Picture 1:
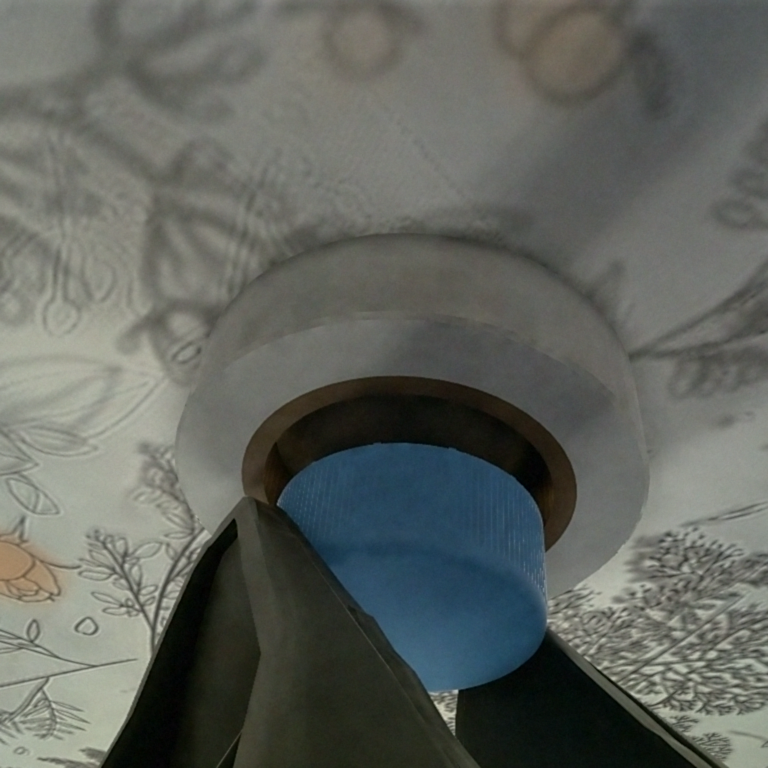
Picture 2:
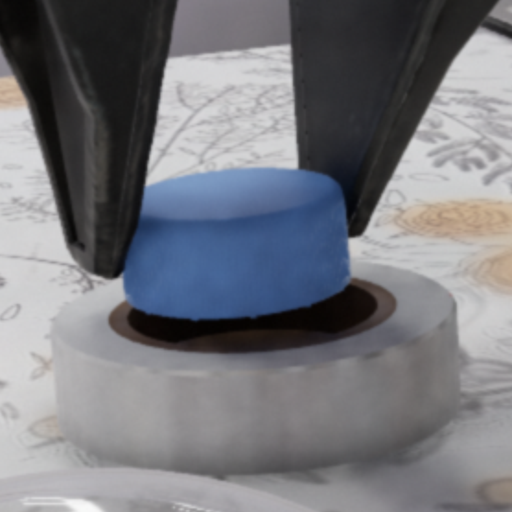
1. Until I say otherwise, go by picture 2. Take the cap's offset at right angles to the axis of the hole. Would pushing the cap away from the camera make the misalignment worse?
Yes
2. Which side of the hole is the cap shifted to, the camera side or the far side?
The far side, 0.8 mm.
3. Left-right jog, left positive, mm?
-1.8 mm
